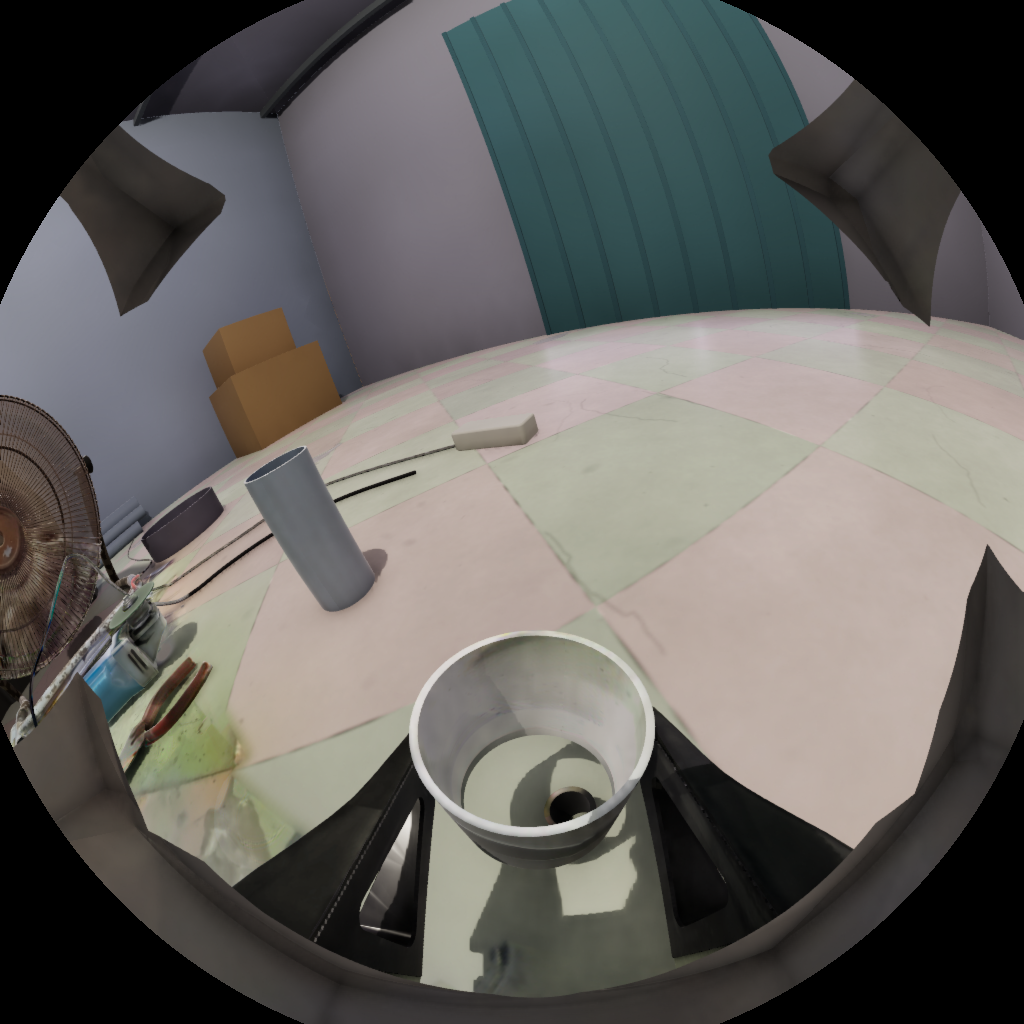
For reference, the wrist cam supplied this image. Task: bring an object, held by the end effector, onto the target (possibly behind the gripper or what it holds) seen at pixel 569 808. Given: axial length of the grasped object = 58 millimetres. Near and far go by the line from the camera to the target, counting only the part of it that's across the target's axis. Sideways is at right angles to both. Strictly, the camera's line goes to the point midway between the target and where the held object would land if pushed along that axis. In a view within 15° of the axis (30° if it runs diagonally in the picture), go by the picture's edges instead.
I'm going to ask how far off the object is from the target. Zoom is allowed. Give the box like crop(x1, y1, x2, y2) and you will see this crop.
crop(400, 650, 690, 940)
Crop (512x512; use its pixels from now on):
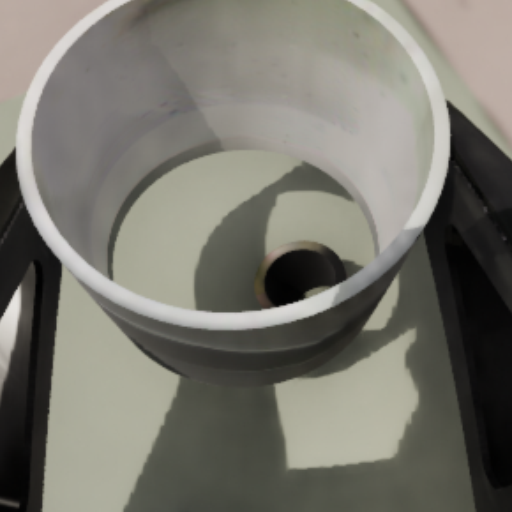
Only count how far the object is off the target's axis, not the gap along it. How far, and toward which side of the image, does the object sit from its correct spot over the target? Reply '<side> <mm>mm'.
left 6mm
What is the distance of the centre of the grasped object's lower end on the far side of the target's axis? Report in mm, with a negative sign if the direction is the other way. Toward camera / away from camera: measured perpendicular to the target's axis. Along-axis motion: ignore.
8
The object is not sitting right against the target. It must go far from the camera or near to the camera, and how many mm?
Near to the camera, by 8 mm.
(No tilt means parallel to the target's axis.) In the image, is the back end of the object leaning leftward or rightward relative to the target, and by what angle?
Rightward, 10°
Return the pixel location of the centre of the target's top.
(299, 280)
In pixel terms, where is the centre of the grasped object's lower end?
(243, 258)
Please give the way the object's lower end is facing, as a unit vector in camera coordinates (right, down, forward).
[0.08, 0.87, 0.49]
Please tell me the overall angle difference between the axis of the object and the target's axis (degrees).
11
